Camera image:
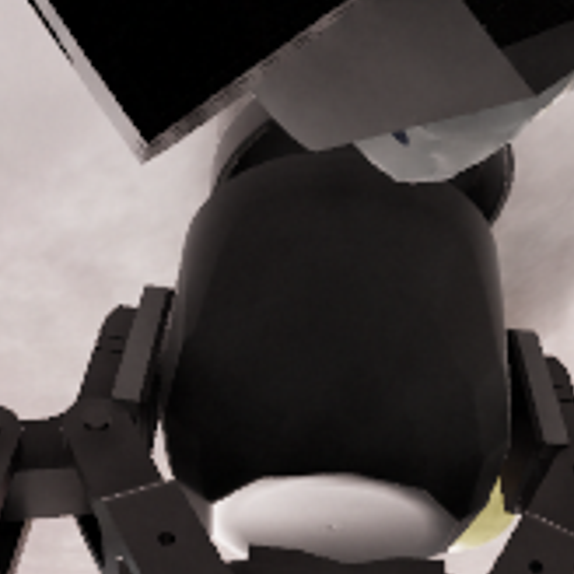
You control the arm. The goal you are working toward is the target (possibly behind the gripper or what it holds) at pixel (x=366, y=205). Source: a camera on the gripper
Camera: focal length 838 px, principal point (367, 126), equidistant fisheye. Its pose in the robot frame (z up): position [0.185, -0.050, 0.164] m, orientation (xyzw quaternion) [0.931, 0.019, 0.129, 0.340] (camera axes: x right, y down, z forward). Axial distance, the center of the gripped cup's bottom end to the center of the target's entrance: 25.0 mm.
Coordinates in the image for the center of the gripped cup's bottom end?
(340, 275)
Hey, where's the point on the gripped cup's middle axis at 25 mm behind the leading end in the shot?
(337, 357)
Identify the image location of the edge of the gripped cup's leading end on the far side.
(367, 369)
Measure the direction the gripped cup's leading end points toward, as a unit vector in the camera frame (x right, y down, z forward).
[0.00, -0.59, 0.81]
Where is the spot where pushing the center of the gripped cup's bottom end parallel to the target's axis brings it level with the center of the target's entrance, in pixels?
(320, 201)
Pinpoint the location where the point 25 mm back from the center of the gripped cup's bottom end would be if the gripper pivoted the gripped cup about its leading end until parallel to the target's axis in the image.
(363, 361)
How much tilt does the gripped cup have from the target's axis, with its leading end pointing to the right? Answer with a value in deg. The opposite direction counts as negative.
12.0
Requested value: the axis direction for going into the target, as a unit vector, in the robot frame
[0.00, 0.00, -1.00]
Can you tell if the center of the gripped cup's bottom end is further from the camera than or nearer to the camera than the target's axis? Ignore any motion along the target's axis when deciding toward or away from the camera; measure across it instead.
nearer
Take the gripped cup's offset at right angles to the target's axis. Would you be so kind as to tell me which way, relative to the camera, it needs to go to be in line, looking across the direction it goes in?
Away from the camera
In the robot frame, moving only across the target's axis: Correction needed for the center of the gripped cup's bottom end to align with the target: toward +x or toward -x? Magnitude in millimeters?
12.8 mm +x
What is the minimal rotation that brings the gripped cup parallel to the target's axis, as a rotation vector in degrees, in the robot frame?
[3, 14, 0]
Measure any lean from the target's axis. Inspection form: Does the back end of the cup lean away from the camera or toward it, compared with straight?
The back end leans 7.4° toward the camera.
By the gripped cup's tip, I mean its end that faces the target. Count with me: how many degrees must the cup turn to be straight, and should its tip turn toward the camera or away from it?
7.4 degrees, toward the camera.
